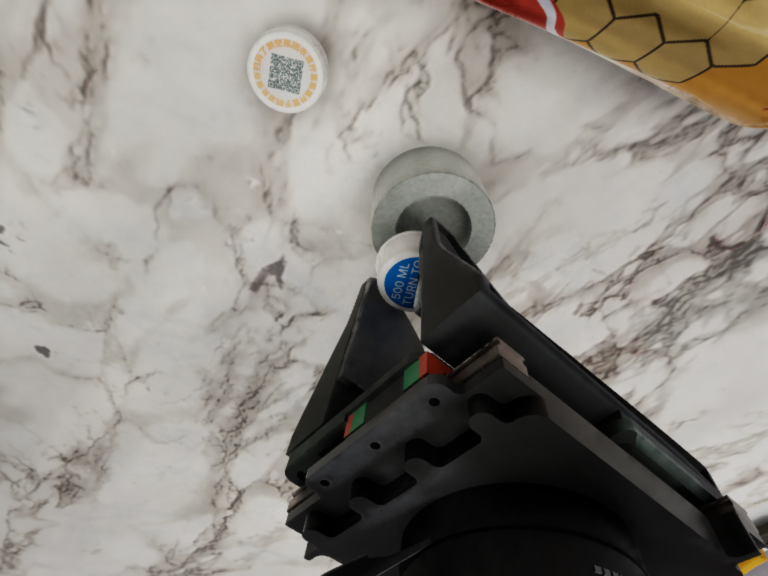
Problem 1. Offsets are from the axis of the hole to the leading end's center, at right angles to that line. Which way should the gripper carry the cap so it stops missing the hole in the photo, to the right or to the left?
It should carry it to the right.

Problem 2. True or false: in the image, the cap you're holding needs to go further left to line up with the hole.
False

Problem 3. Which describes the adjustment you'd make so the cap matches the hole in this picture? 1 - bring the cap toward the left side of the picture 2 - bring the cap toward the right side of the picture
2

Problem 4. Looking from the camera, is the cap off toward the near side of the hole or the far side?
Far side

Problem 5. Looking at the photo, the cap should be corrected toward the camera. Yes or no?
Yes
